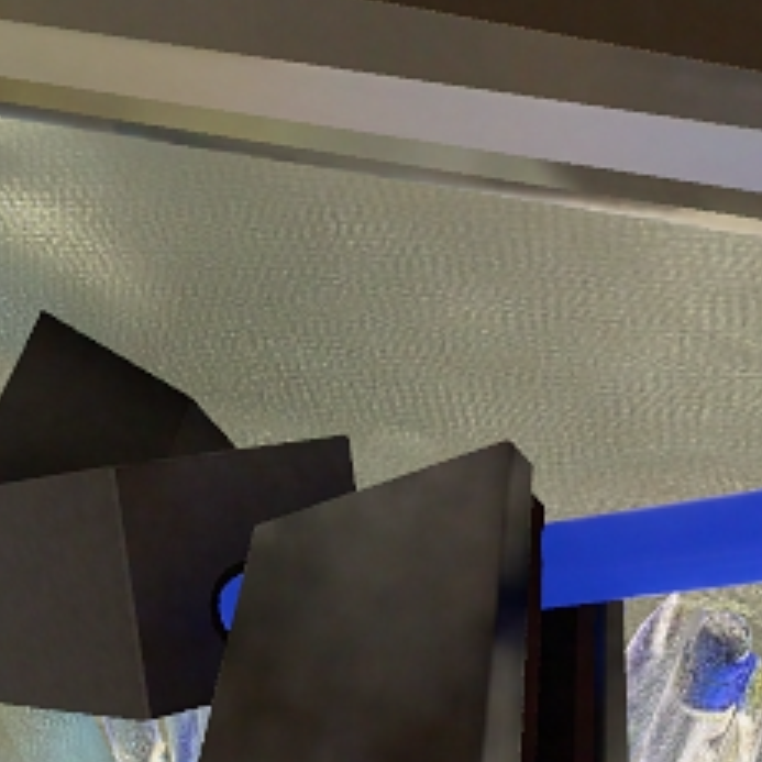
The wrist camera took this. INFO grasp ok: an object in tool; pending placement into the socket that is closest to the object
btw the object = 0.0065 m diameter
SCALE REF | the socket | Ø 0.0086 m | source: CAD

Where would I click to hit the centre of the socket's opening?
(249, 606)
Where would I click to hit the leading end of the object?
(233, 608)
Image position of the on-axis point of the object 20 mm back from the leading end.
(414, 583)
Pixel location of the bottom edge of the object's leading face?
(235, 641)
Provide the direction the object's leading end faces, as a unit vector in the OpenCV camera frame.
[-0.77, 0.16, 0.61]
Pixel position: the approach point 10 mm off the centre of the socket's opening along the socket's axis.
(311, 606)
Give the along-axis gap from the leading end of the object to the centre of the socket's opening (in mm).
3.5
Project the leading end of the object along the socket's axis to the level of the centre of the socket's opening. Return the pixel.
(212, 608)
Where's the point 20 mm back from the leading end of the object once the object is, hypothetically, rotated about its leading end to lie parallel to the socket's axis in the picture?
(369, 608)
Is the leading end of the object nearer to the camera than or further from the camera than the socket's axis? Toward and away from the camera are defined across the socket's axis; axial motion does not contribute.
Nearer
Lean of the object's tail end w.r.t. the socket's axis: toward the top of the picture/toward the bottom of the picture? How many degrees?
6° up
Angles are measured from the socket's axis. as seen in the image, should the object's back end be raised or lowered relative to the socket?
it should be lowered.
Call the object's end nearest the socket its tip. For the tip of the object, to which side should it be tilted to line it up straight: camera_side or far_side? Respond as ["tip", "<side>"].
["tip", "far_side"]
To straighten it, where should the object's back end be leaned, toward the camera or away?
It should be leaned toward the camera.
